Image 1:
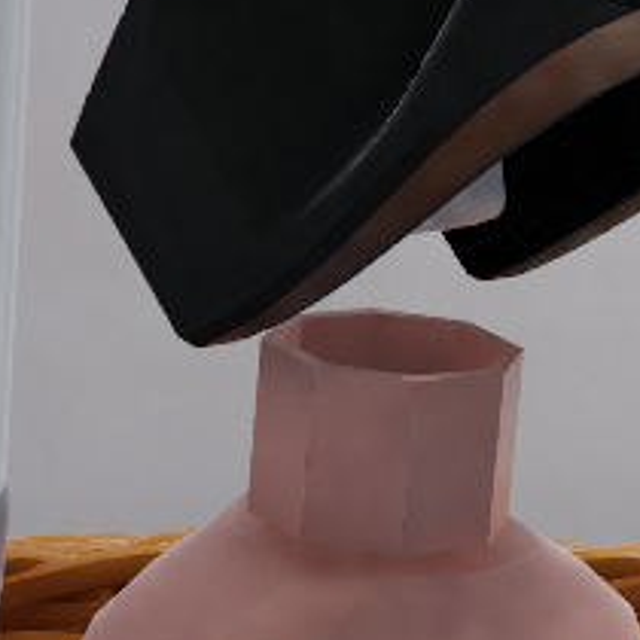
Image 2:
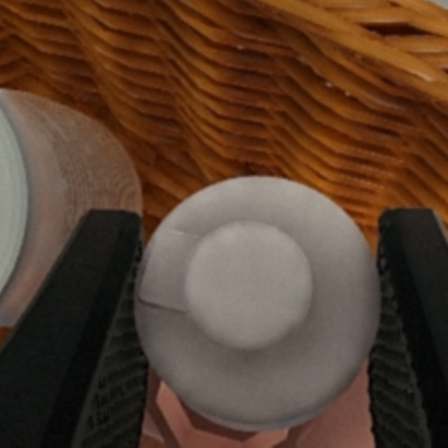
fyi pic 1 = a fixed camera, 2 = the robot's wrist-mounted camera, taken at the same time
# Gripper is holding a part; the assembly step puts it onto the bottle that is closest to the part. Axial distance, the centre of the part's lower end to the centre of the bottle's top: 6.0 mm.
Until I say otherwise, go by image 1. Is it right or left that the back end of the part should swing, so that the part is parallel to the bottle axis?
right
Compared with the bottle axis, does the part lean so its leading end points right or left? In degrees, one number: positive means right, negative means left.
11
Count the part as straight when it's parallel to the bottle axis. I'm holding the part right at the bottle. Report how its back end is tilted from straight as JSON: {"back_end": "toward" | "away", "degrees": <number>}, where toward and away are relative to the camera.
{"back_end": "away", "degrees": 10}
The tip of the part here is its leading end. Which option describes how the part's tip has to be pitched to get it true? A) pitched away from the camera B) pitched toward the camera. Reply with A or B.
A
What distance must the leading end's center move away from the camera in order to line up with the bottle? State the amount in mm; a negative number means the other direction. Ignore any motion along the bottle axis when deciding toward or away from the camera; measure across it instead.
-9
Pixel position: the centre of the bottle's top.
(394, 343)
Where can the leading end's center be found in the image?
(344, 233)
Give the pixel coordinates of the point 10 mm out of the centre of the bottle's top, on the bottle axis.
(406, 216)
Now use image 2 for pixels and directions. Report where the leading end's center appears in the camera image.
(260, 316)
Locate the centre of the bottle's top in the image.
(228, 393)
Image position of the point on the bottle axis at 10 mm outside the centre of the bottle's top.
(223, 408)
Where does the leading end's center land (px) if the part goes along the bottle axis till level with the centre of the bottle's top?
(261, 312)
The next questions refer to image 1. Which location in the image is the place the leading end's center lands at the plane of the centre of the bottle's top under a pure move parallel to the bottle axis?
(338, 307)
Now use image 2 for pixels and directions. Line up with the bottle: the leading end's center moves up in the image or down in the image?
down
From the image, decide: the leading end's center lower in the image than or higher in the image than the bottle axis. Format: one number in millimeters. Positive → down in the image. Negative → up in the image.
-10
